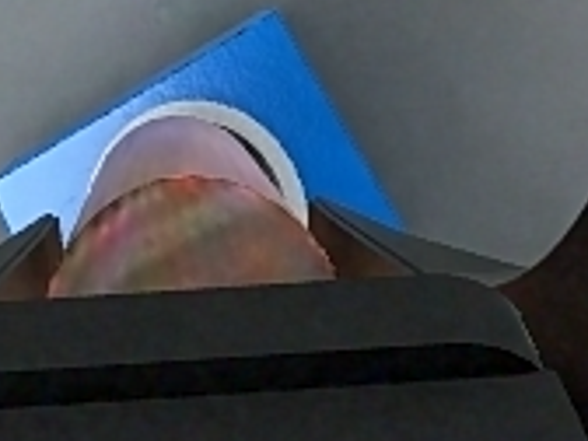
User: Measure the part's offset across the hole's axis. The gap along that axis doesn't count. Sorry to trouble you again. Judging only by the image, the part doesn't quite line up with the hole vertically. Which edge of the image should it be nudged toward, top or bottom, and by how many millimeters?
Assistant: Bottom, 2 mm

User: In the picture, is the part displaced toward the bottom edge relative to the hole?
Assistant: No

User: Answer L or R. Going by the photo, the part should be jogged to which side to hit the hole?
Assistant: R

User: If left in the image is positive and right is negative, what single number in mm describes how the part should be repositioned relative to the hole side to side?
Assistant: -4 mm
